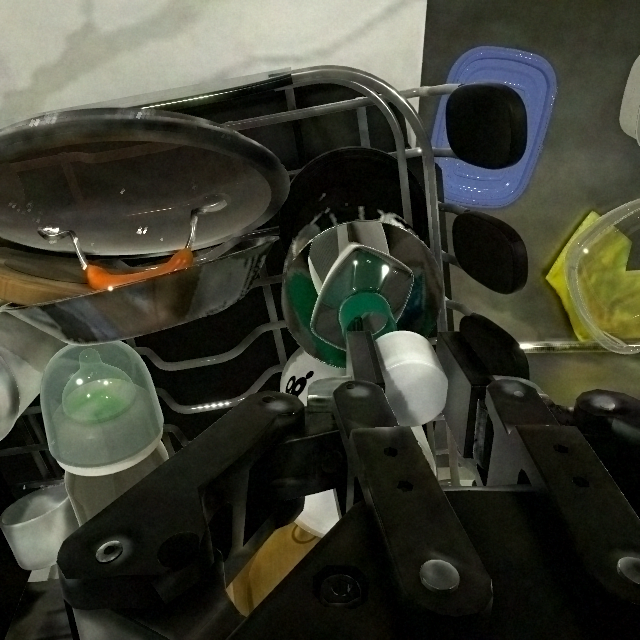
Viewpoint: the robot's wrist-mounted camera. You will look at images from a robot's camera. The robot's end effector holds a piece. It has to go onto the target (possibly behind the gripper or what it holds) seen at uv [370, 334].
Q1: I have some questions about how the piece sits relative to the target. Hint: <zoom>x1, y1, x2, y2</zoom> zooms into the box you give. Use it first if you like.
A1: <zoom>320, 260, 490, 430</zoom>
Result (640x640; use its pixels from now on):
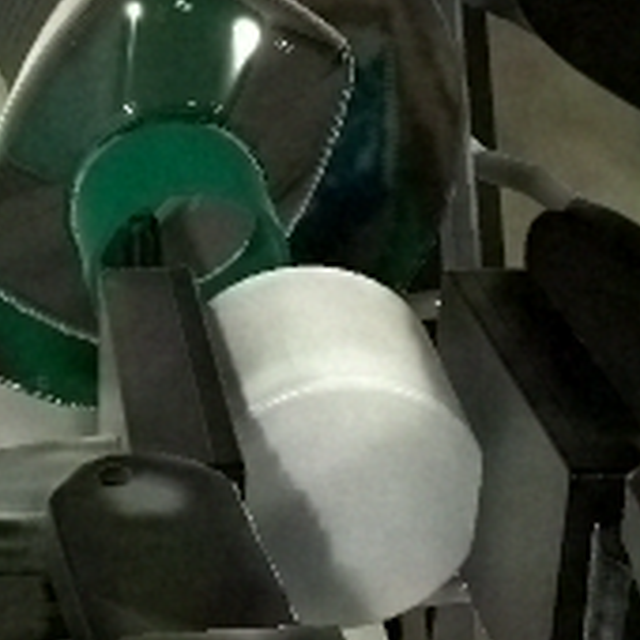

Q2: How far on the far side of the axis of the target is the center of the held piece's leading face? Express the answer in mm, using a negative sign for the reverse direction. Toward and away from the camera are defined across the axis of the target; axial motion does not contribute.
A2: -4

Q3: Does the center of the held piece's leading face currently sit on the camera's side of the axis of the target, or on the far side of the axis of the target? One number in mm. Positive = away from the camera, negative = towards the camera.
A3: -4

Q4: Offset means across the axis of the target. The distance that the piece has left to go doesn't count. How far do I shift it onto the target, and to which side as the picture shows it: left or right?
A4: 6 mm to the left

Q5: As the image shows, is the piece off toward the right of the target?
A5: Yes
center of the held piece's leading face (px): [297, 389]
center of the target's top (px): [190, 279]
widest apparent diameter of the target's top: 206 px
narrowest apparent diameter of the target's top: 181 px
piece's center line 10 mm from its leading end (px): [319, 454]
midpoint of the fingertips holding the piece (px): [302, 397]
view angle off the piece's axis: 33 deg
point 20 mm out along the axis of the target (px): [218, 380]
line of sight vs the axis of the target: 28 deg
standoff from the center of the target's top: 32 mm
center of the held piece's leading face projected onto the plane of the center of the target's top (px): [241, 226]
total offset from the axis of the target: 7 mm
